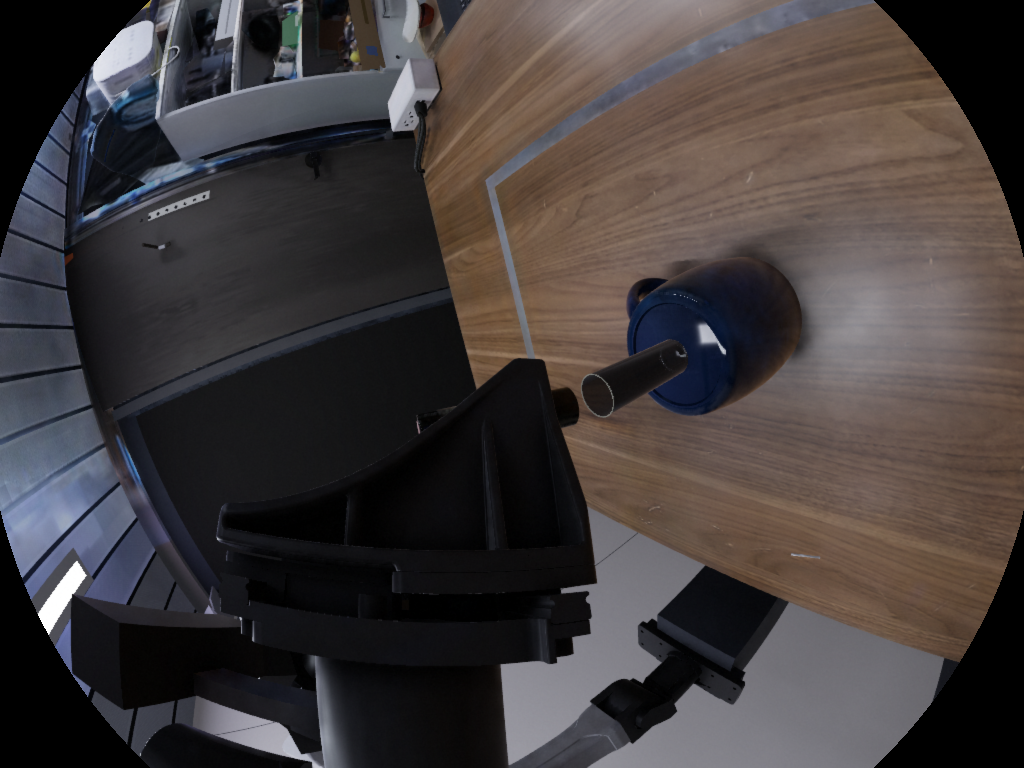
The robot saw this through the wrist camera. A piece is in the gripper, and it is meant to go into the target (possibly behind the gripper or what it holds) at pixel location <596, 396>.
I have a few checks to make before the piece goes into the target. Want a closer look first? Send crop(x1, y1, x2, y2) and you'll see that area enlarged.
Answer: crop(530, 350, 630, 450)
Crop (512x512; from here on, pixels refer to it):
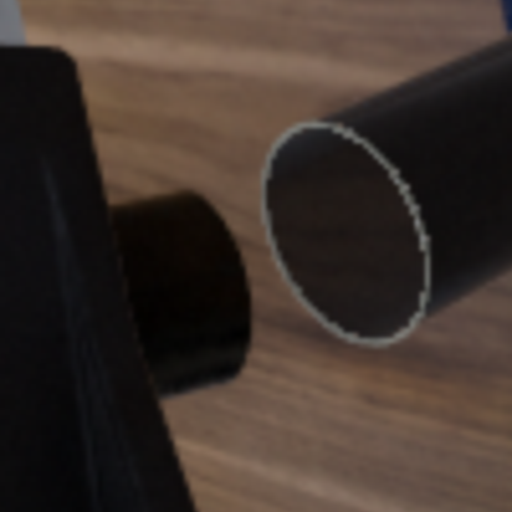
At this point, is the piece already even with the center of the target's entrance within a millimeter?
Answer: No
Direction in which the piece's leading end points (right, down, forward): [0.93, -0.18, 0.31]
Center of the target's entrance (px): [341, 235]
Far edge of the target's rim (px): [281, 264]
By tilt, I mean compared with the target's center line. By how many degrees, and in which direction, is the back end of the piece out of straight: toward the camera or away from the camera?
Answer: 7°, away from the camera
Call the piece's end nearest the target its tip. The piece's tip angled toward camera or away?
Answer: toward
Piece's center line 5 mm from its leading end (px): [149, 299]
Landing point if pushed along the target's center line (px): [291, 244]
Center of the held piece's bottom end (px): [205, 286]
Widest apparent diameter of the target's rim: 223 px
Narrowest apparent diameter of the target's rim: 138 px
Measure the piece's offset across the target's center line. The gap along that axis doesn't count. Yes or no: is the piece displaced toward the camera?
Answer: No
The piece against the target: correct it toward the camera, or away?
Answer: toward the camera
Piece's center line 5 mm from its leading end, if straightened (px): [157, 309]
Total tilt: 13°
